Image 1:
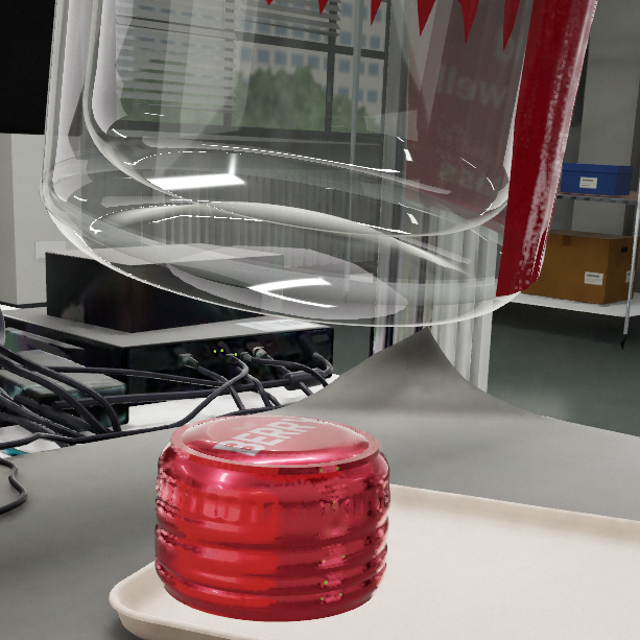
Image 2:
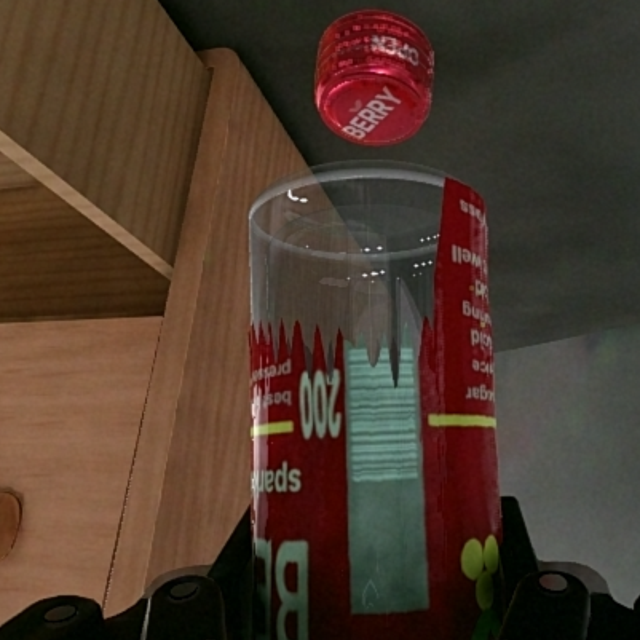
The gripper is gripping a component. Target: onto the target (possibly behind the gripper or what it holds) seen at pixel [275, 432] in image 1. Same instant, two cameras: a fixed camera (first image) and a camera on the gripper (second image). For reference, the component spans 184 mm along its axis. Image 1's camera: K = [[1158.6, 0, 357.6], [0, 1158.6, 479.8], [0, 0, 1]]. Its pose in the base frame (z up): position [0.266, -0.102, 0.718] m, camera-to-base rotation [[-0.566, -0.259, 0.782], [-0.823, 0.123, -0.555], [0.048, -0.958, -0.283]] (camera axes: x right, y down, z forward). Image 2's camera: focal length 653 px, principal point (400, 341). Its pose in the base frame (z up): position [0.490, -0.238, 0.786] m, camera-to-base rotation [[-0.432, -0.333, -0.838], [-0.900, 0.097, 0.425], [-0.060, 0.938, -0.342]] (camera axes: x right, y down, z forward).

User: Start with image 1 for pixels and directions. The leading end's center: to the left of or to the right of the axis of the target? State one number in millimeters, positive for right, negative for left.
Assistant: 0.9
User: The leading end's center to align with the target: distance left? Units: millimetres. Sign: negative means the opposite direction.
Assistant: 0.9
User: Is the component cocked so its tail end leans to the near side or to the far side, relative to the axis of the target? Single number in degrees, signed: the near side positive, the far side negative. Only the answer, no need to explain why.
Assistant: 9
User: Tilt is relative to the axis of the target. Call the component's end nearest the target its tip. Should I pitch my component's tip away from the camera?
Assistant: No.
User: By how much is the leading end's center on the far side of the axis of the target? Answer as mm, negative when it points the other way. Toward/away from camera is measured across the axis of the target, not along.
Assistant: -4.9
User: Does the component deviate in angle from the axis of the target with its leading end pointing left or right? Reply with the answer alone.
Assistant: Left
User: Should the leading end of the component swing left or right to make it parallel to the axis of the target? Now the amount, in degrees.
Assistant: 6° right
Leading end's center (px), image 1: (288, 258)
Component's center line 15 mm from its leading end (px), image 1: (308, 118)
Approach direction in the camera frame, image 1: [-0.05, 0.96, 0.28]
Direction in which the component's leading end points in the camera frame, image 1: [-0.17, 0.89, 0.42]
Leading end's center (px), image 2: (367, 204)
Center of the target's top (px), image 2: (371, 115)
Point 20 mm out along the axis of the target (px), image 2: (364, 188)
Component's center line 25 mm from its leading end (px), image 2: (370, 309)
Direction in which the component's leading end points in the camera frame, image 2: [-0.04, -0.98, 0.19]
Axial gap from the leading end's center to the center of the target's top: 21.0 mm
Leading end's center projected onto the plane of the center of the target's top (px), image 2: (373, 129)
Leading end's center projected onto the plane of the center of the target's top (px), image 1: (283, 442)
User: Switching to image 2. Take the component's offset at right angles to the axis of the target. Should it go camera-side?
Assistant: Yes.
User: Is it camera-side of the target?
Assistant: No.
